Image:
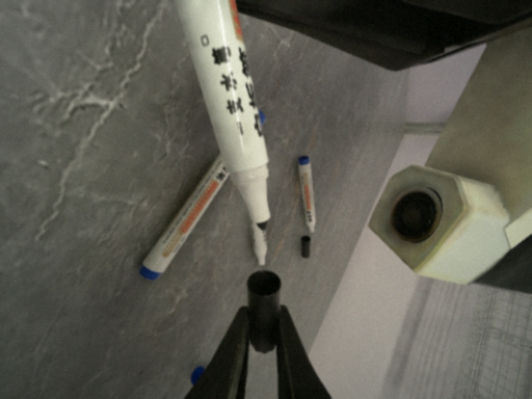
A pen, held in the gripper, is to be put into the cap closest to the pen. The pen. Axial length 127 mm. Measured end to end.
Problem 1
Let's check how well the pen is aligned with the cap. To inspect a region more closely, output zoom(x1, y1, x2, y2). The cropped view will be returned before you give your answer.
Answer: zoom(140, 130, 350, 340)
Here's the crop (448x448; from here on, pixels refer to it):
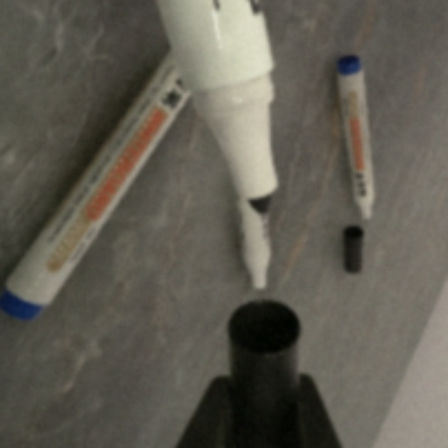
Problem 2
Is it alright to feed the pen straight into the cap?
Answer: Not yet. Swing the pen's tail end 12 degrees right, pivoting on its leading end. Then guide it straight in.
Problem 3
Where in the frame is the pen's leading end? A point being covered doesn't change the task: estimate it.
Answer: (263, 213)
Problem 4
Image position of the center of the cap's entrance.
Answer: (264, 325)
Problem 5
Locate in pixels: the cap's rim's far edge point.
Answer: (264, 302)
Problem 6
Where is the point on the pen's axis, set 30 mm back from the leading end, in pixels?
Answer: (218, 34)
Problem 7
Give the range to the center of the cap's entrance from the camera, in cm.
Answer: 8.3 cm
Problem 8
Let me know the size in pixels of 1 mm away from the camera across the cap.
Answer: 4.0
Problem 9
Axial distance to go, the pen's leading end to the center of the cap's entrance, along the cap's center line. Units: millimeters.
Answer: 24.3 mm
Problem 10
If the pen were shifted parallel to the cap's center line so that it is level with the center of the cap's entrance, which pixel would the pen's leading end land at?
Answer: (264, 325)
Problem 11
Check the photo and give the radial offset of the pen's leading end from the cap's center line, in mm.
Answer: 0.0 mm
